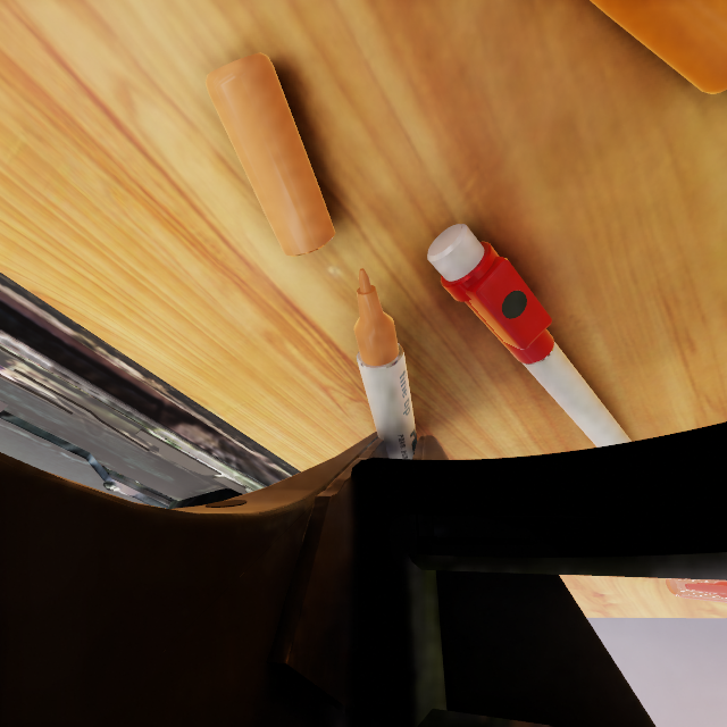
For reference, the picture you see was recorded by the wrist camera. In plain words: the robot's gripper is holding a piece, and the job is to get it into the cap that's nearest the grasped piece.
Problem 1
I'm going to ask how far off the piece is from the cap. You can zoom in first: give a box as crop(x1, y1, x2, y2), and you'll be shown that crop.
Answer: crop(200, 120, 480, 400)
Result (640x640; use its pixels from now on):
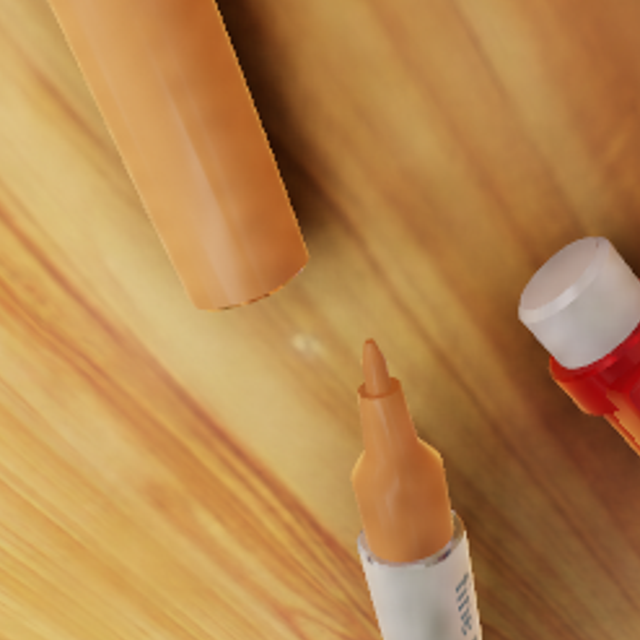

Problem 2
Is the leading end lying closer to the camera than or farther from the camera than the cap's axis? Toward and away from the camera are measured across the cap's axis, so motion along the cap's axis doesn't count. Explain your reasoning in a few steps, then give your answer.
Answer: Leading end at (369, 341), cap at (249, 280)
Gap along the axis ≈ 6.7 mm
Pushed straight in, it lands at (347, 275)
Its miss has a component of 31.2 px closer to the camera
Scale that way ≈ 3.82 px/mm
Offset = 31.2 / 3.82 = 8.2 mm
Final answer: Closer
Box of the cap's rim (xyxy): [199, 253, 301, 309]
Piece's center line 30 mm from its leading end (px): (417, 569)
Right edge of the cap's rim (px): (301, 260)
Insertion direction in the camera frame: [-0.29, -0.70, -0.65]
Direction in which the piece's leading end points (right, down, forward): [-0.19, -0.74, -0.65]
